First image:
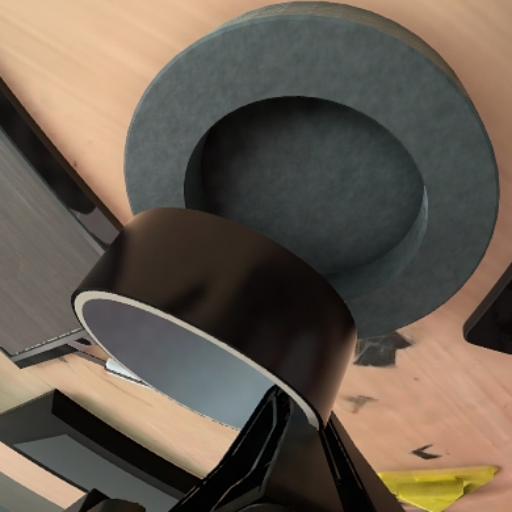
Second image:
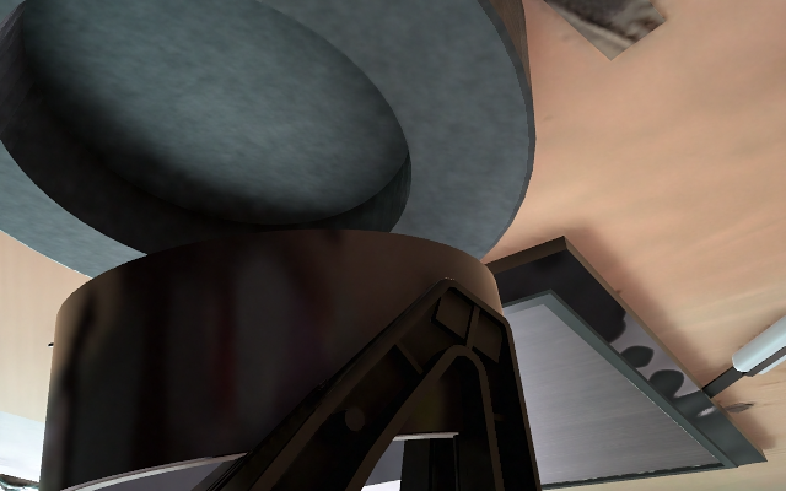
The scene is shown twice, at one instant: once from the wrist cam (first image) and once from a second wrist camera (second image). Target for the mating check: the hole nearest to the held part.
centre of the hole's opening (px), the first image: [301, 215]
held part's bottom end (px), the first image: [231, 302]
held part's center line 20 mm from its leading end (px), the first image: [203, 352]
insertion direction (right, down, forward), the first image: [0.22, -0.53, 0.82]
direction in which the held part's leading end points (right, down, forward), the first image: [0.39, -0.66, 0.65]
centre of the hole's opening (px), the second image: [208, 166]
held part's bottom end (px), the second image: [291, 325]
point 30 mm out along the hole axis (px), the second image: [167, 287]
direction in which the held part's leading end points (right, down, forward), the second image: [-0.14, -0.89, 0.43]
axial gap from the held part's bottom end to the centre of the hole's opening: 27.2 mm
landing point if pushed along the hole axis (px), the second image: [311, 221]
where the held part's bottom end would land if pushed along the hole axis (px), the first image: [252, 250]
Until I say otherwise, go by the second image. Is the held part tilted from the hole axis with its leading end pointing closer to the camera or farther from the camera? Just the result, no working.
closer
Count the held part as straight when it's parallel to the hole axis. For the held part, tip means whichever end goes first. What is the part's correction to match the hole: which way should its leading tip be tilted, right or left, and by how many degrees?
Right, 15 degrees
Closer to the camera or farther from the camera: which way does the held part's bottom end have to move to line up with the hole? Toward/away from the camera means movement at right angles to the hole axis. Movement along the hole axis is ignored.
closer
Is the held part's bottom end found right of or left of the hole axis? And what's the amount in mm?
24.4 mm right
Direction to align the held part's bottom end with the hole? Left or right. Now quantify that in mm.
24.4 mm left
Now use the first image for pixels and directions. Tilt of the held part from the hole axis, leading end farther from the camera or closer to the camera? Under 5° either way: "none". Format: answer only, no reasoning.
closer
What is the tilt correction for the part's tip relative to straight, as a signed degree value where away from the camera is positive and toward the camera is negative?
+14°
